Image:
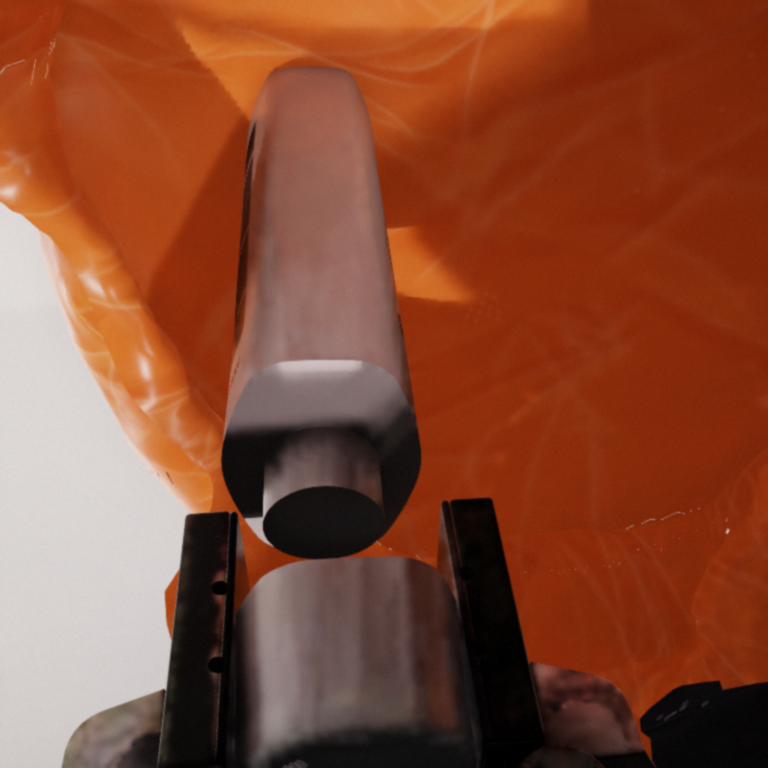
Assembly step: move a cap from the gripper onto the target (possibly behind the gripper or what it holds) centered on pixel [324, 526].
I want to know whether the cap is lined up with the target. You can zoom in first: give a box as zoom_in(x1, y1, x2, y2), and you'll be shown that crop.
zoom_in(160, 298, 630, 768)
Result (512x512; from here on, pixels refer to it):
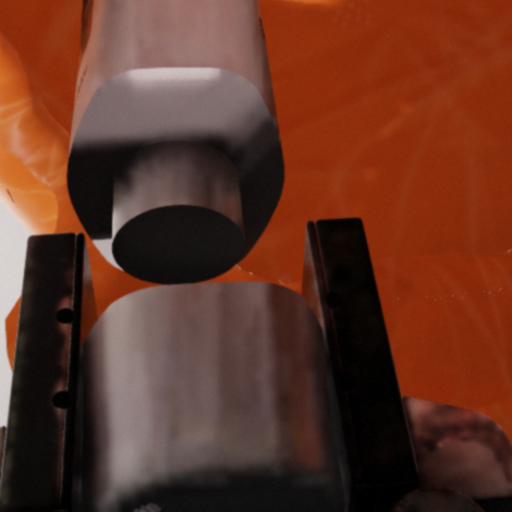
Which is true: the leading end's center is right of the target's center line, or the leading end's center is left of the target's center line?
Right
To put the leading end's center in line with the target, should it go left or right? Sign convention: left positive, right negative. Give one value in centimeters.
0.3
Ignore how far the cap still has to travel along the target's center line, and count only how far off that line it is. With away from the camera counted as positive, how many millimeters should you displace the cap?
-3 mm
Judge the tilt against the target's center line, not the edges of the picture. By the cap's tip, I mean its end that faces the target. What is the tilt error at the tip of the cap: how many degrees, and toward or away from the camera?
7.9° toward the camera
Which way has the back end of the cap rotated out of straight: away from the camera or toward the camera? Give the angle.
Away from the camera, 7.9°
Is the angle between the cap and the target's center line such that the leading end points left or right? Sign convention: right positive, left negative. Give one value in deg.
-0.8
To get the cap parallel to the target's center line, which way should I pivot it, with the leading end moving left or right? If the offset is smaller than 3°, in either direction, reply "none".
none
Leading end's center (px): (202, 365)
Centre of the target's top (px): (178, 248)
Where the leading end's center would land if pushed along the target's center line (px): (197, 259)
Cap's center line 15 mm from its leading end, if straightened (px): (208, 481)
